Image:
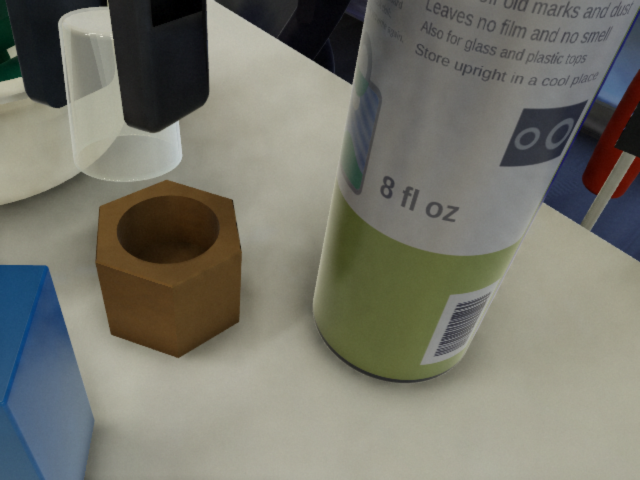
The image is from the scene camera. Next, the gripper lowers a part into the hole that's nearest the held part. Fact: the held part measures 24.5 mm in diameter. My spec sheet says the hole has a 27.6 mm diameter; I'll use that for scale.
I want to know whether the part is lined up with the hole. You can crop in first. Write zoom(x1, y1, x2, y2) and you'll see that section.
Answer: zoom(0, 70, 330, 400)
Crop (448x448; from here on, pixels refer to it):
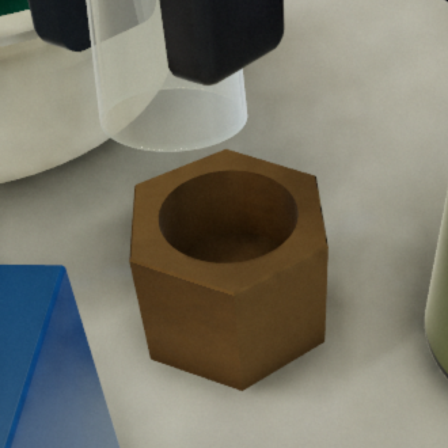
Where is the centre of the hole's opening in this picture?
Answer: (229, 213)
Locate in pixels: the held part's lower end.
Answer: (175, 117)
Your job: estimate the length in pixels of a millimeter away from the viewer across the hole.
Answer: 3.3
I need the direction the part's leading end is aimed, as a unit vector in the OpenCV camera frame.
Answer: [-0.09, 0.82, 0.57]
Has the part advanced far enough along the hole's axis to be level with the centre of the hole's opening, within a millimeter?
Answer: No
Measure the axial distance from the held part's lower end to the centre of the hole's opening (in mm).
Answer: 27 mm
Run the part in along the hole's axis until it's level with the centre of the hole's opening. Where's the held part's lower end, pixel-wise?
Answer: (190, 228)
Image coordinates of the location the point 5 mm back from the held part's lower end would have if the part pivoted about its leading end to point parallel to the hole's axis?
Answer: (172, 93)
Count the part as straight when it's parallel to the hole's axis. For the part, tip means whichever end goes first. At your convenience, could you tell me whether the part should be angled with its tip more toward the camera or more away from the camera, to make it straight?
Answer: Away
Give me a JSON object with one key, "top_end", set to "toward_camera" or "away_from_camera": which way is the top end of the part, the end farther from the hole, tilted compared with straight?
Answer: {"top_end": "away_from_camera"}
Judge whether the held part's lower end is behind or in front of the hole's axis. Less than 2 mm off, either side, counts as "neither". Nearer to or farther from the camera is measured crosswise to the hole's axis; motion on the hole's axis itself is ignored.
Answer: In front
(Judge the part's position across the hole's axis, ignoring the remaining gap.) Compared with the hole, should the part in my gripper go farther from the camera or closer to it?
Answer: It should go farther from the camera.
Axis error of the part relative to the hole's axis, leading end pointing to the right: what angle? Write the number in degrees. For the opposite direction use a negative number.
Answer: -1
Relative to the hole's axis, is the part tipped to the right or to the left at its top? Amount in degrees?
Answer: Right, 1°
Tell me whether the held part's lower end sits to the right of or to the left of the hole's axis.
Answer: Left
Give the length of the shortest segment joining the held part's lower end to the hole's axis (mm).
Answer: 8 mm
